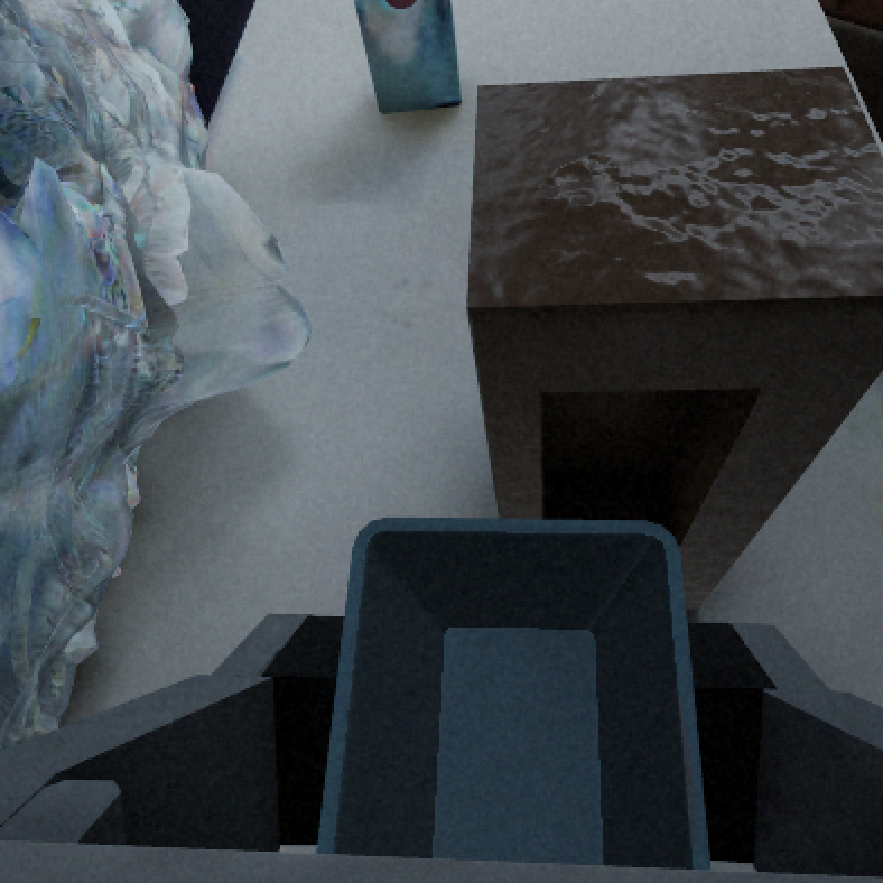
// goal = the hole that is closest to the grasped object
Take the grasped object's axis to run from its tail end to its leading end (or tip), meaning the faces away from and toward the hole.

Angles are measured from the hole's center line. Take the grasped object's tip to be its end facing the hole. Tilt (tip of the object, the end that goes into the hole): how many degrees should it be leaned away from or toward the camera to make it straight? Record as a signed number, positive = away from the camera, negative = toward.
6°
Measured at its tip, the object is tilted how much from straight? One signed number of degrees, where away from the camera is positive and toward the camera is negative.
-6°
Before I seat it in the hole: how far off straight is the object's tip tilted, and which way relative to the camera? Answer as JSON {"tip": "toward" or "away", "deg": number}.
{"tip": "toward", "deg": 6}
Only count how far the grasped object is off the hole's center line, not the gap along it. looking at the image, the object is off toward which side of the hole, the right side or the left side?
the left side
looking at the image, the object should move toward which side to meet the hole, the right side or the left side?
the right side
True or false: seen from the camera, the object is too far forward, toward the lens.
True
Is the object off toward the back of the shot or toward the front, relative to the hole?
Toward the front
